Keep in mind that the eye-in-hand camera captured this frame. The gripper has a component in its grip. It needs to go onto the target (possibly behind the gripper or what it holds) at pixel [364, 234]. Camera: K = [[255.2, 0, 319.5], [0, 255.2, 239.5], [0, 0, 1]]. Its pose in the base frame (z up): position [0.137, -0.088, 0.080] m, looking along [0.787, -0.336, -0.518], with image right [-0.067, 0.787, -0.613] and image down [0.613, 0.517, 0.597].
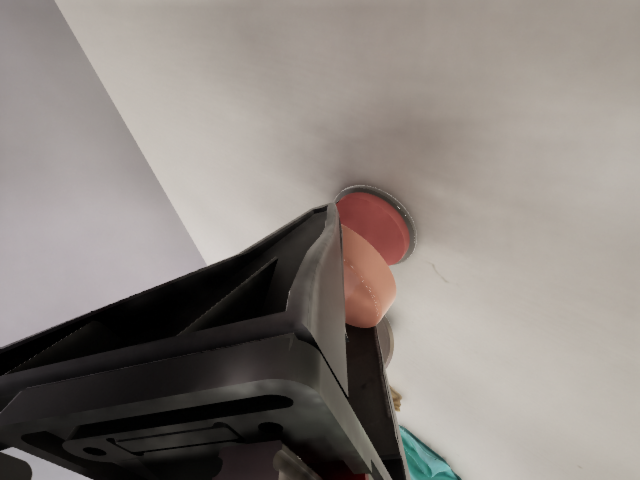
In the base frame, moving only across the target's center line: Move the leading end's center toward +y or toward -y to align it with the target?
-y
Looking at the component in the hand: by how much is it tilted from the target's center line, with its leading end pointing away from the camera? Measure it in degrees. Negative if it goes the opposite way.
-1
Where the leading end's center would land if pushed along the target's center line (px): [374, 231]
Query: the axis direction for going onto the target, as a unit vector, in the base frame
[0.00, 0.00, -1.00]
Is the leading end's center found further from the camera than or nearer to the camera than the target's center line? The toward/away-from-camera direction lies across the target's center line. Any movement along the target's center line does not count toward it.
Nearer
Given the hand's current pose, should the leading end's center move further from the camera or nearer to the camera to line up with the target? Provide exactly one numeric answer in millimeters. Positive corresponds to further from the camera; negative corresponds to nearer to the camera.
+8
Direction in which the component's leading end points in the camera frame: [0.62, -0.60, 0.51]
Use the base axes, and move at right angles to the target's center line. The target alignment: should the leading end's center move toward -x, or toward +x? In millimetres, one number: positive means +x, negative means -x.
+7
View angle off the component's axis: 60 degrees
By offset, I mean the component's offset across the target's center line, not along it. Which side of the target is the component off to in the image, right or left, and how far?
Right, 3 mm
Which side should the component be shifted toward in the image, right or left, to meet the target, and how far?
Left, 3 mm
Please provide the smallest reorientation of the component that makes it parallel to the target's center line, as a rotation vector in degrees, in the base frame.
[-1, -1, 0]
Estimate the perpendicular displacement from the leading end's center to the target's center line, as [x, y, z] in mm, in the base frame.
[6.7, -4.6, 0.0]
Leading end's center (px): [343, 266]
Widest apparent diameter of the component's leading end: 118 px
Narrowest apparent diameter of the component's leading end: 59 px
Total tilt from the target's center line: 1 degree
